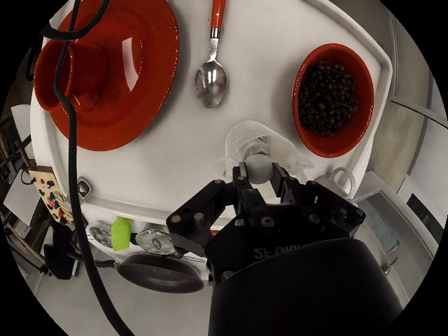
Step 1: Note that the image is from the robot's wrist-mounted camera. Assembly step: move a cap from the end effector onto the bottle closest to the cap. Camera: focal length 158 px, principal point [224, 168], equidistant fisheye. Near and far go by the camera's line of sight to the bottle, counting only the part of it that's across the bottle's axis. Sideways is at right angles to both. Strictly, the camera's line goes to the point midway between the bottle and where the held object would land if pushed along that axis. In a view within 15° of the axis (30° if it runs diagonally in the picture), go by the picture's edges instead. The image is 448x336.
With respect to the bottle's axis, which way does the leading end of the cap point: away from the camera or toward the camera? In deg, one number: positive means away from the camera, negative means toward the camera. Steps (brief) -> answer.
Leading end at [257, 166]
10 mm back along its center line: [258, 172]
If it were straight, that would be at [260, 171]
The difference has a component of 0.6 px away from the camera
At about 0.77 px/mm, that's 0.6 / 0.77 = 0.8 mm
Its tail end leans asin(0.8 / 10) = 5° that way, so its leading end points toward the camera
Answer: -5

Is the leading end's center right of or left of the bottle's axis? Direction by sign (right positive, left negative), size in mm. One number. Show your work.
Leading end at [257, 166], bottle at [260, 161]
Gap along the axis ≈ 6.2 mm
Pushed straight on, it lands at [256, 163]
Its miss has a component of 4.3 px left
Scale that way ≈ 0.89 px/mm
Offset = 4.3 / 0.89 = 4.8 mm
Answer: -4.8
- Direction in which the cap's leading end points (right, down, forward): [0.03, -0.65, 0.76]
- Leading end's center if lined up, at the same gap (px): [261, 164]
